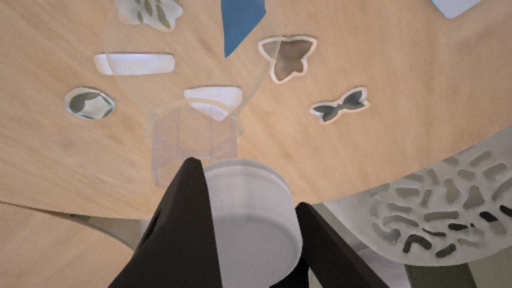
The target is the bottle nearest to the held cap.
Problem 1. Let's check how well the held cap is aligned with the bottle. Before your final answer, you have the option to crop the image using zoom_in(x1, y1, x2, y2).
zoom_in(110, 38, 360, 288)
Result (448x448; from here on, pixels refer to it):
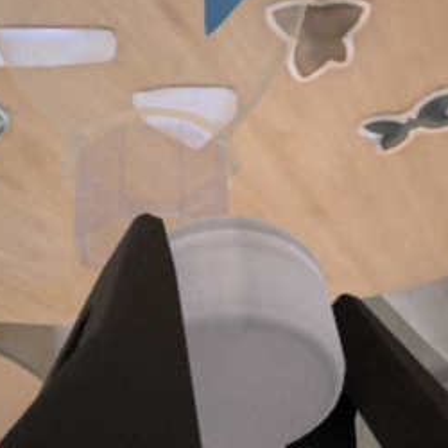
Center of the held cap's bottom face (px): (224, 286)
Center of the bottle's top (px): (154, 248)
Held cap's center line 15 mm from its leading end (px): (227, 358)
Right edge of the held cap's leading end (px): (319, 283)
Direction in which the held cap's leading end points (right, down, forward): [-0.08, -0.58, 0.81]
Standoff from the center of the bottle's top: 8.2 mm
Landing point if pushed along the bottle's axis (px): (220, 241)
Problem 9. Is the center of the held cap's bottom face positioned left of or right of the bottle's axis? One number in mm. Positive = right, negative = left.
+11.2
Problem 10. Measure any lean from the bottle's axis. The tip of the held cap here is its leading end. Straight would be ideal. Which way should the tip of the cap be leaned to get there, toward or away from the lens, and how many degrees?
Toward the lens, 22°
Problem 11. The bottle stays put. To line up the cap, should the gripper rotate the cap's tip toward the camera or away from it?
Rotate the tip 22° toward the camera.
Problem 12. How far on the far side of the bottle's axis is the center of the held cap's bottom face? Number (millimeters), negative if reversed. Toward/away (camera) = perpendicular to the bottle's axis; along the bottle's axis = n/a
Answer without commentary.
-1.2
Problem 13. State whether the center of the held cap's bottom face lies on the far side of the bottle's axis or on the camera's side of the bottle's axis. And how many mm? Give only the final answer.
1.2 mm to the camera's side
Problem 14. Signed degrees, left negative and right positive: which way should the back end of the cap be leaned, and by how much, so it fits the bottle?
+2°
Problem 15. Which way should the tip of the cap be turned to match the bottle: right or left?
Left
